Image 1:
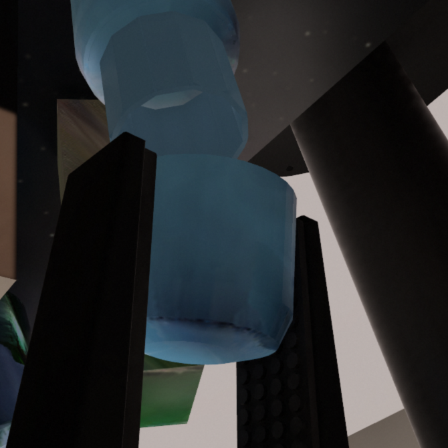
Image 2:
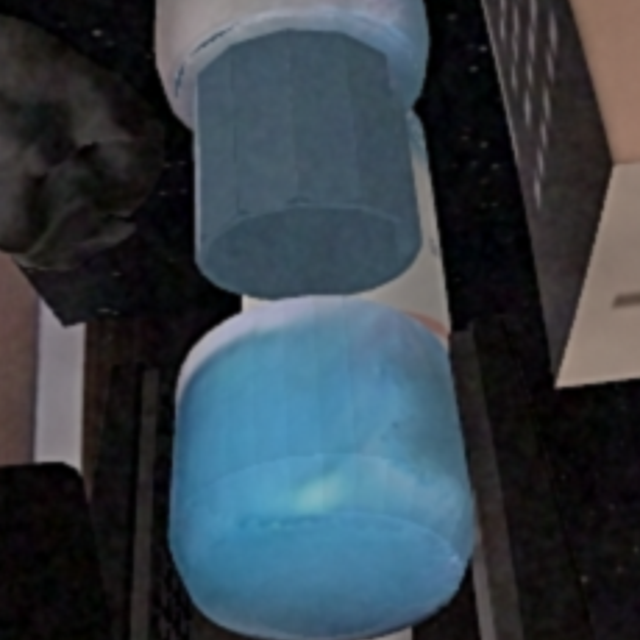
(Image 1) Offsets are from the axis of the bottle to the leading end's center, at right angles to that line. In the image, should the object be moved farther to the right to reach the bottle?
No
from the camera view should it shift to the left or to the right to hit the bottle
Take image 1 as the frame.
to the left
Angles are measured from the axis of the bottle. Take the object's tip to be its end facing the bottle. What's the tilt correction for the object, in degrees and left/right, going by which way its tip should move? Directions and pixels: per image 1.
17° left
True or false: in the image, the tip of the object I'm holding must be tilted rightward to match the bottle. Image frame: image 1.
False
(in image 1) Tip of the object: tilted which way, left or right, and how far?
17° to the right
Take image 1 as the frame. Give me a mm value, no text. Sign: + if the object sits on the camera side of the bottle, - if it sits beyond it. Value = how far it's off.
1.3
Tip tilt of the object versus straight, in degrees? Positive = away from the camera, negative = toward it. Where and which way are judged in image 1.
-14°
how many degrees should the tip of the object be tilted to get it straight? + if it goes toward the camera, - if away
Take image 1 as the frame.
-14°
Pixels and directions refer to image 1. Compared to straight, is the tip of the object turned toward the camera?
Yes
